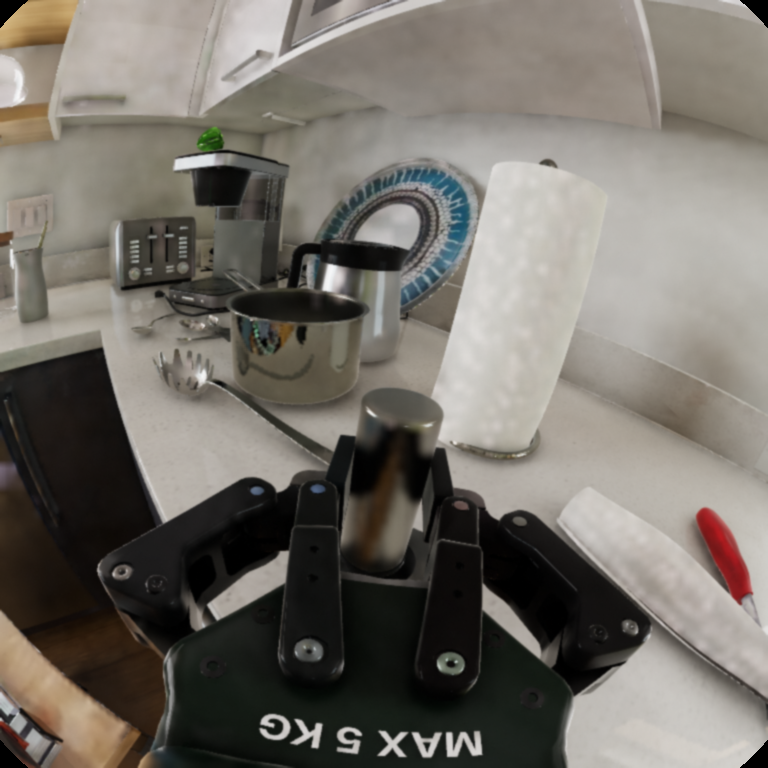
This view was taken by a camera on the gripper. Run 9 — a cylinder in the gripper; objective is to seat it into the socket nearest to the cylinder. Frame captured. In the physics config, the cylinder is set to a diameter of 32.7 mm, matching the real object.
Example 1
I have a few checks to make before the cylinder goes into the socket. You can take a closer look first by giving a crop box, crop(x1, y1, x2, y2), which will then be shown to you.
crop(250, 380, 550, 680)
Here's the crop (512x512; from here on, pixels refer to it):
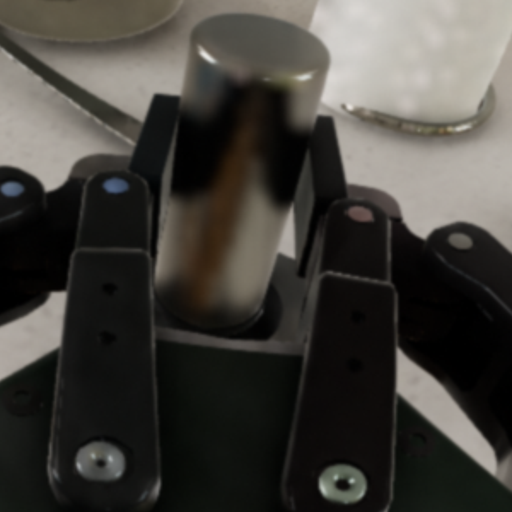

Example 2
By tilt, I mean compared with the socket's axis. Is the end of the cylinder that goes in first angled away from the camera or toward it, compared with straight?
toward

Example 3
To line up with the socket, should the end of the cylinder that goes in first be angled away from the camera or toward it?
away

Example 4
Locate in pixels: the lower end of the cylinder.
[207, 293]

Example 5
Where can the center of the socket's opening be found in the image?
[225, 304]

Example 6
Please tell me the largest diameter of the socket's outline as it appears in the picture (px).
116 px

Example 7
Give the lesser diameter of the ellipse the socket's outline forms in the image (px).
88 px

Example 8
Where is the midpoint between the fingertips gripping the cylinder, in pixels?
[238, 138]

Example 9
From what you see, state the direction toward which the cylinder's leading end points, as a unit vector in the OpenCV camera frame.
[-0.16, 0.92, 0.36]

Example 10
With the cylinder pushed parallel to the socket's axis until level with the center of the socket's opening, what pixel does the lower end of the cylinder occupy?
[206, 301]
